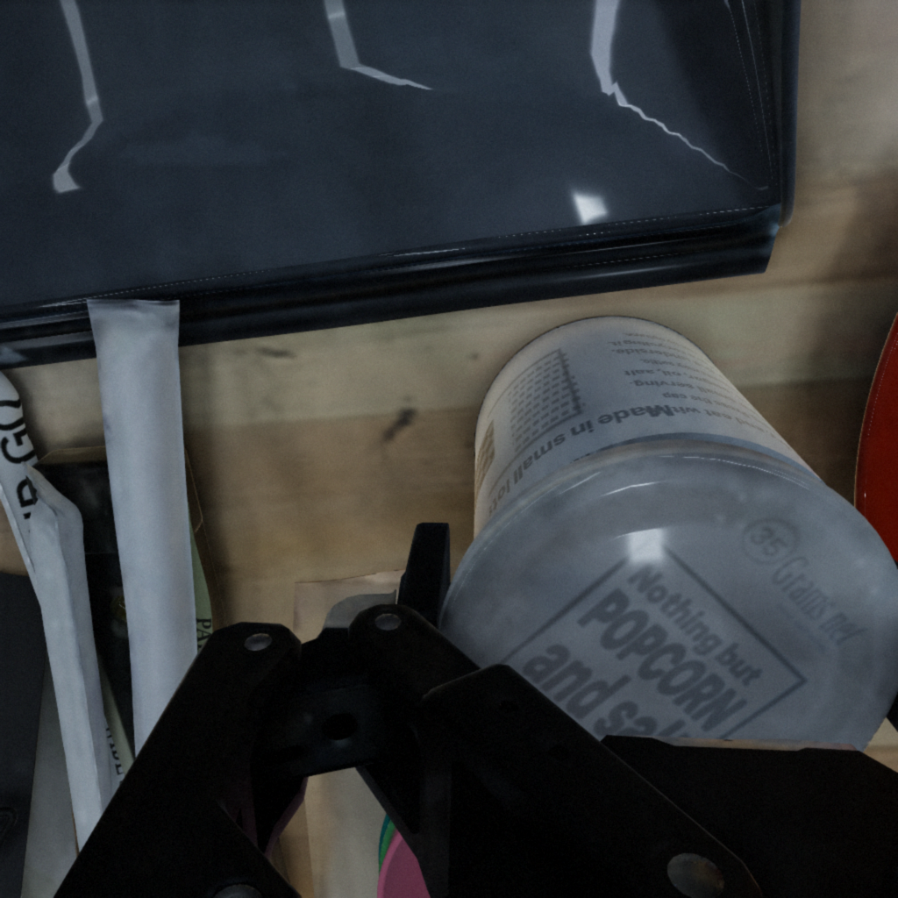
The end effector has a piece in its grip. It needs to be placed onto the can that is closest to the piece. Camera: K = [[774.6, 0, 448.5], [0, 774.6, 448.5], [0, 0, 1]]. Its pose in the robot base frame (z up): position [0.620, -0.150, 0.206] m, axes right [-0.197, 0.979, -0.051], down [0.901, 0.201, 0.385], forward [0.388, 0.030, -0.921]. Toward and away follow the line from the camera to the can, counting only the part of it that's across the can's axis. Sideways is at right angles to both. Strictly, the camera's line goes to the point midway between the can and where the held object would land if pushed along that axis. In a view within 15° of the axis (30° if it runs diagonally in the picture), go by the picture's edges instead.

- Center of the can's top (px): [666, 615]
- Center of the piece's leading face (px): [658, 643]
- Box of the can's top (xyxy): [472, 433, 871, 763]
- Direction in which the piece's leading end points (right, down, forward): [0.04, -0.37, 0.93]
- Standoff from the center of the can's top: 11.3 mm
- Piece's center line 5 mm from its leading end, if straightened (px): [664, 661]
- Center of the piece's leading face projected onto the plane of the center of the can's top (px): [646, 606]
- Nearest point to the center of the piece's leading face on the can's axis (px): [679, 652]
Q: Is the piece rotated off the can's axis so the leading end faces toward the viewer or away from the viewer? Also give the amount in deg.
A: Away, 1°
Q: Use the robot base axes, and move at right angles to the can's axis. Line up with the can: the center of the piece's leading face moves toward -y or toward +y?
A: +y
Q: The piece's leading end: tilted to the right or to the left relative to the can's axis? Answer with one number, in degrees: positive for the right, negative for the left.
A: -1
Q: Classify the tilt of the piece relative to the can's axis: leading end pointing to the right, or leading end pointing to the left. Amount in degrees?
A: Left, 1°
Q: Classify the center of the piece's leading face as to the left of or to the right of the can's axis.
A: Left
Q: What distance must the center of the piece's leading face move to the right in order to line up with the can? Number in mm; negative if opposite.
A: 3.1
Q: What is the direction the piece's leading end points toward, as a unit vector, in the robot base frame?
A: [0.02, -0.01, -1.00]
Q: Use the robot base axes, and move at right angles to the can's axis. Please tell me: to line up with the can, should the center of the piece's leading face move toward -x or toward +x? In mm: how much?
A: +x, 1.0 mm
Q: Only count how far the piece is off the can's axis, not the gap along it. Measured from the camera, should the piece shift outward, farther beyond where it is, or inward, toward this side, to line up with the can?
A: Outward
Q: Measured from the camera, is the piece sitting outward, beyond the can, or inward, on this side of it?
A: Inward
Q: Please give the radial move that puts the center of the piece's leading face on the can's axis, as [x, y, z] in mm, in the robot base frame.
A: [1.0, 4.3, 0.0]
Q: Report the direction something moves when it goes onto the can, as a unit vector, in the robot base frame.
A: [0.00, 0.00, -1.00]
